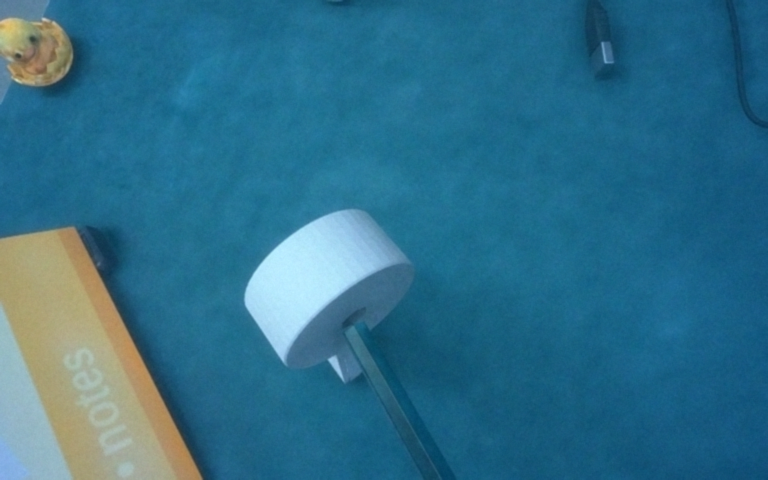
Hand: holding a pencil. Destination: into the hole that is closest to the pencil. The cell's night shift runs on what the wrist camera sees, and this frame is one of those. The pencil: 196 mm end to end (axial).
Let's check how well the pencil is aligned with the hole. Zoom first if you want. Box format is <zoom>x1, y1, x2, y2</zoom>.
<zoom>280, 270, 430, 420</zoom>
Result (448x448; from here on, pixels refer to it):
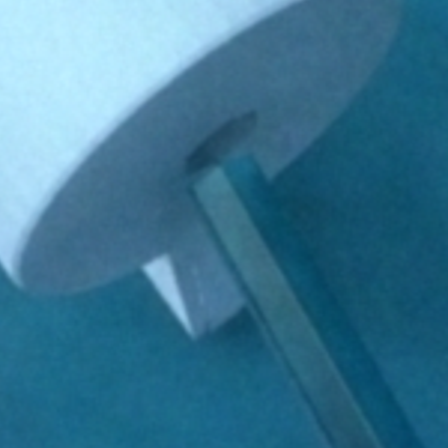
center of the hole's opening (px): (221, 142)
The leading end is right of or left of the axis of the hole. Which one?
left
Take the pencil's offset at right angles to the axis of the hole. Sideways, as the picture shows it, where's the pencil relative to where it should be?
Too far left
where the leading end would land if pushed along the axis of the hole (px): (191, 138)
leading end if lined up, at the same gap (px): (249, 179)
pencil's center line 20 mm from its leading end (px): (317, 347)
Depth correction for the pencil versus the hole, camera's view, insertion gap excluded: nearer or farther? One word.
farther
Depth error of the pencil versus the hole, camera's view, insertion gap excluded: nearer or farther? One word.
nearer
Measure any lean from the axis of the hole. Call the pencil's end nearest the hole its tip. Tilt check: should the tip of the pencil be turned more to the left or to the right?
left
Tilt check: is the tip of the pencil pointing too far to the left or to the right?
right
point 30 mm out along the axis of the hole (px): (394, 365)
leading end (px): (220, 176)
